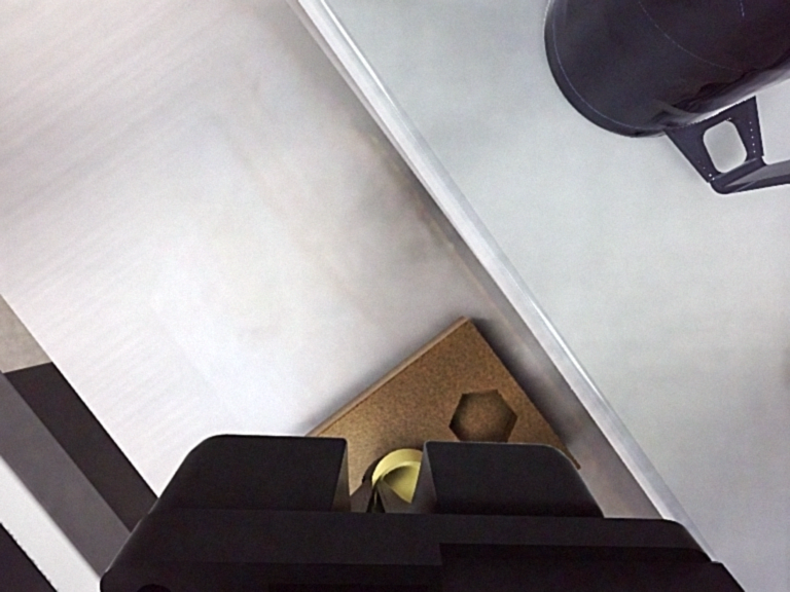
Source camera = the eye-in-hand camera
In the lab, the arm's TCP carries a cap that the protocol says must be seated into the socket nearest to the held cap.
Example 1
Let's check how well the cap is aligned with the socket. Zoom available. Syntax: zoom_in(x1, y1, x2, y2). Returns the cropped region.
zoom_in(310, 400, 480, 570)
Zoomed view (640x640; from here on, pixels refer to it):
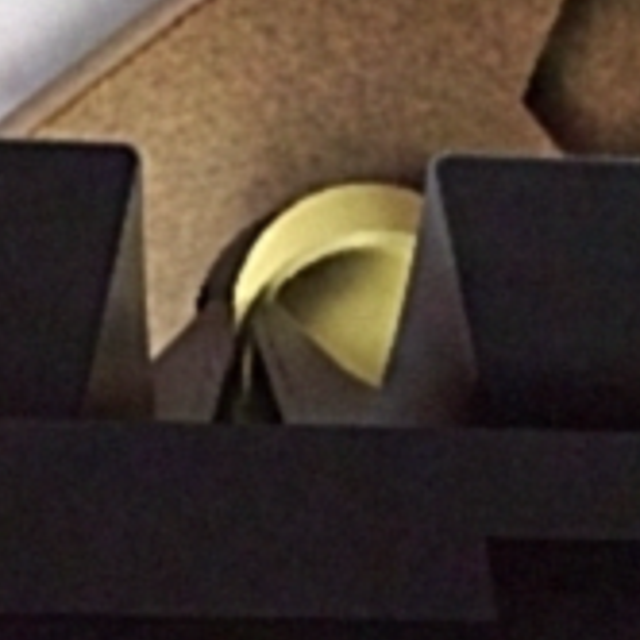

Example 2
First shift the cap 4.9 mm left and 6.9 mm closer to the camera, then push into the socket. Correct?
No. That move goes the wrong way. Swing the cap's tail end 2° farther from the camera, pivoting on its leading end. Move the cap 4.9 mm left and 6.9 mm farther from the camera. Then slide it straight in.
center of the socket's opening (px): [327, 330]
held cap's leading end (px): [366, 313]
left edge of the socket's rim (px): [194, 345]
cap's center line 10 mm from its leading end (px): [372, 361]
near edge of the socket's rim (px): [314, 199]
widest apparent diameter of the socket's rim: 267 px
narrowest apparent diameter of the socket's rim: 259 px
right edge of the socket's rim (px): [459, 316]
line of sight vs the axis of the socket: 30°
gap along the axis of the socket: 9.2 mm
